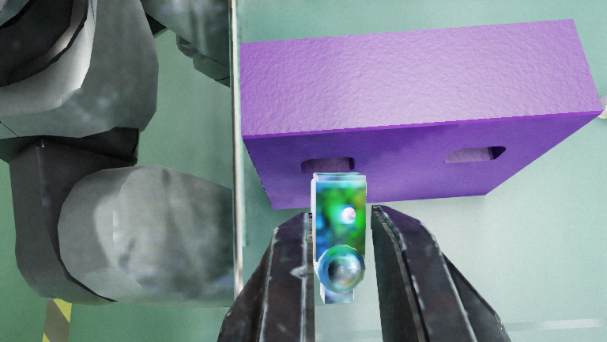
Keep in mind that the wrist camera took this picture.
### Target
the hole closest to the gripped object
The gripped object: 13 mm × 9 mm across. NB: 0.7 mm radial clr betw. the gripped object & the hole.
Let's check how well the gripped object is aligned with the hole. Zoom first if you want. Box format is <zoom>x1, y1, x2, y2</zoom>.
<zoom>230, 80, 490, 340</zoom>
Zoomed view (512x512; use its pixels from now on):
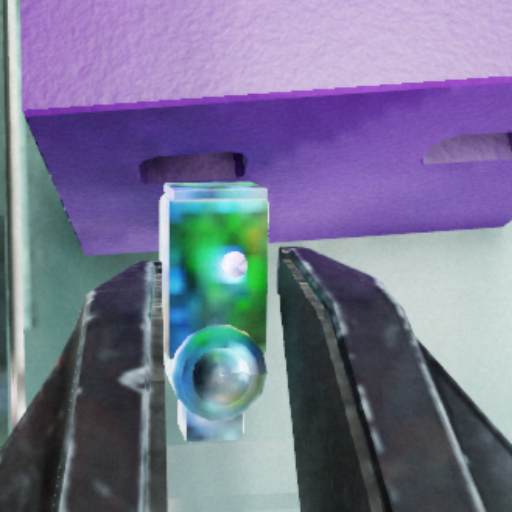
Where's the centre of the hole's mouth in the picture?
x=192, y=168
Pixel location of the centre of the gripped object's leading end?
x=214, y=185
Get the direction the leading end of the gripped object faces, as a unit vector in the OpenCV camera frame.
[0.00, -1.00, -0.10]
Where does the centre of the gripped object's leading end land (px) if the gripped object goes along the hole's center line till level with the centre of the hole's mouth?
x=211, y=155
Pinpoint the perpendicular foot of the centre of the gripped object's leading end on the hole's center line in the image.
x=195, y=196
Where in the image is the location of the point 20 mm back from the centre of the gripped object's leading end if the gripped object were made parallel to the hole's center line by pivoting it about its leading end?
x=229, y=346
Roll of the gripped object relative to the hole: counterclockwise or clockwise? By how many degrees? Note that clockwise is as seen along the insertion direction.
8 degrees clockwise
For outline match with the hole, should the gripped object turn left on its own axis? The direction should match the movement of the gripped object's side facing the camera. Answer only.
Yes
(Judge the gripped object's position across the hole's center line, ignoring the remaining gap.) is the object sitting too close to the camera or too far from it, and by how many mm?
too close to the camera, 4.1 mm
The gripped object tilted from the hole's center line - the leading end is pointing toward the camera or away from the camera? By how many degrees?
24 degrees toward
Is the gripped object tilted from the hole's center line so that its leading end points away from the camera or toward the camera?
Toward
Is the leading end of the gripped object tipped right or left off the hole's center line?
Right
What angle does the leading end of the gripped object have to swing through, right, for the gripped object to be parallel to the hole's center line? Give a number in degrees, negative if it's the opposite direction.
-5
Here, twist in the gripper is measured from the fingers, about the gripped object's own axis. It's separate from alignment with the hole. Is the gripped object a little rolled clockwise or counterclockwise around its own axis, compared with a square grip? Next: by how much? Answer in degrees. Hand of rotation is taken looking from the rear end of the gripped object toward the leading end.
8 degrees clockwise
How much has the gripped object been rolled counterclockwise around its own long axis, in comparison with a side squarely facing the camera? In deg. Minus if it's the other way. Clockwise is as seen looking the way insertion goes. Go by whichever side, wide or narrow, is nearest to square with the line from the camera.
-12
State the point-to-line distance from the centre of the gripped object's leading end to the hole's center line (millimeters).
4.8
